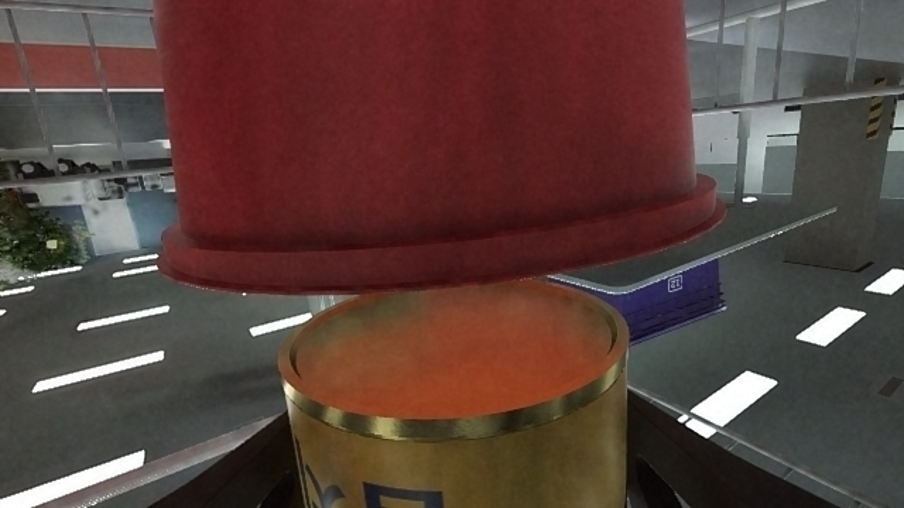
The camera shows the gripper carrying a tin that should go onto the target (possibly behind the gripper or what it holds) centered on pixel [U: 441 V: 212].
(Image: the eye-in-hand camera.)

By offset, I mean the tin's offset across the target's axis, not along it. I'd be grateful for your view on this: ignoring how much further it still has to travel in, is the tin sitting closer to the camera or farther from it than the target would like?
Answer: closer
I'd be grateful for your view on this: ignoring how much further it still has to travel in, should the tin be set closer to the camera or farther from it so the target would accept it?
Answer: farther
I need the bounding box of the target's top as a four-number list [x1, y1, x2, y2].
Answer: [157, 184, 729, 295]
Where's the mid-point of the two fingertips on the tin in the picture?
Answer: [461, 415]
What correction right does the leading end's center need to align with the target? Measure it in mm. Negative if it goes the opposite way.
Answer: -0.1
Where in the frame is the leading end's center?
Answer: [452, 321]
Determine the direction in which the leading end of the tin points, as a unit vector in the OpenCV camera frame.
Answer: [-0.08, -0.97, -0.21]
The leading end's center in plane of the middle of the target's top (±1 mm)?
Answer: No
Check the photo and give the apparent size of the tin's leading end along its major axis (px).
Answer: 352 px
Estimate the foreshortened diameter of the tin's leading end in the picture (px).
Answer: 139 px
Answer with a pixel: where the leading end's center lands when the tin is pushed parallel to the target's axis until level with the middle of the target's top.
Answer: [442, 217]
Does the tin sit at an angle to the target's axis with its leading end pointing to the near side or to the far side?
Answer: Far side
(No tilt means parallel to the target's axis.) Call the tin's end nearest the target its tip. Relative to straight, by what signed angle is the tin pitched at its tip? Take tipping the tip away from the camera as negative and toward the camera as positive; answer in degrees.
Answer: -2°
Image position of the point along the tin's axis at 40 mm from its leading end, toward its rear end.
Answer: [464, 472]
